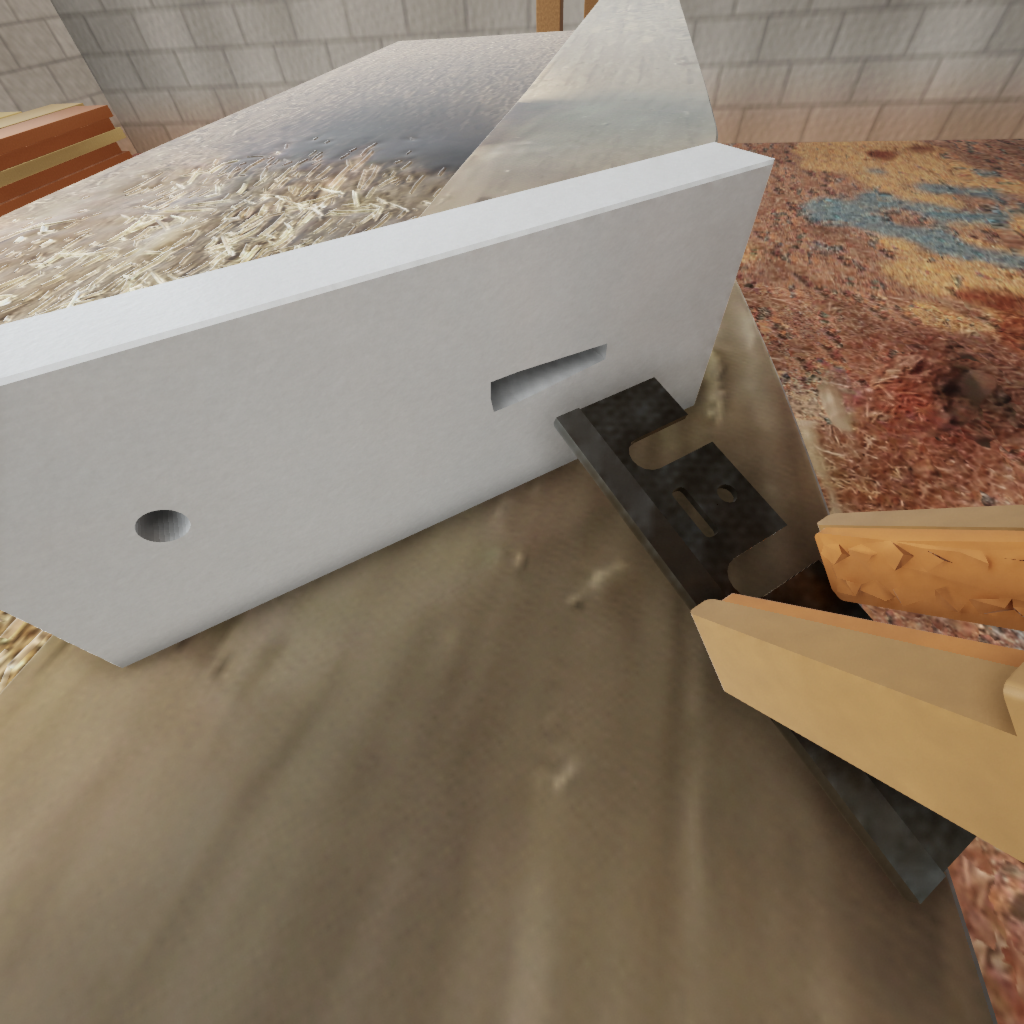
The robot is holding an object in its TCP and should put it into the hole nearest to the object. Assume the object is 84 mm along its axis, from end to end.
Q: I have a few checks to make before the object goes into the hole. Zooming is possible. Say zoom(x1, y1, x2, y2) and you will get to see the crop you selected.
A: zoom(320, 150, 840, 670)
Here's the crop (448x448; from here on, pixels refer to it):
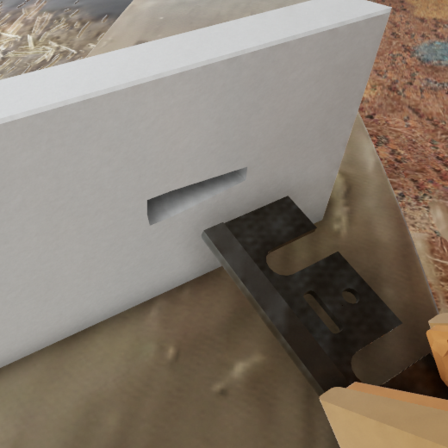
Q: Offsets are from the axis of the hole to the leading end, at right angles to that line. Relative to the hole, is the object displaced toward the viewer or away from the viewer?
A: Away from the viewer
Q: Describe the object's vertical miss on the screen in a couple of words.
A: Too far up
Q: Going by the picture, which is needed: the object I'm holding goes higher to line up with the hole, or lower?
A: lower
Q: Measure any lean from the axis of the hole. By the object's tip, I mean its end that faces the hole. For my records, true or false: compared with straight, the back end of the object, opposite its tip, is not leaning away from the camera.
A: False
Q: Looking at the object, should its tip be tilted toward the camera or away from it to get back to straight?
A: away
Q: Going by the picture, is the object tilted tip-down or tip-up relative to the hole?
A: tip-up
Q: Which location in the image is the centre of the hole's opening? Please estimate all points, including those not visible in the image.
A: (198, 193)
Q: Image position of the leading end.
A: (245, 215)
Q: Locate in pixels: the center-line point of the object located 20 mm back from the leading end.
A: (299, 280)
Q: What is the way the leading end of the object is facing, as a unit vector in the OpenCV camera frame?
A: [-0.50, -0.79, 0.36]
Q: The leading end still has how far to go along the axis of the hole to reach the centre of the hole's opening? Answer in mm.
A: 13.9 mm
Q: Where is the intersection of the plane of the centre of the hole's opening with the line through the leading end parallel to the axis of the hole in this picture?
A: (212, 186)
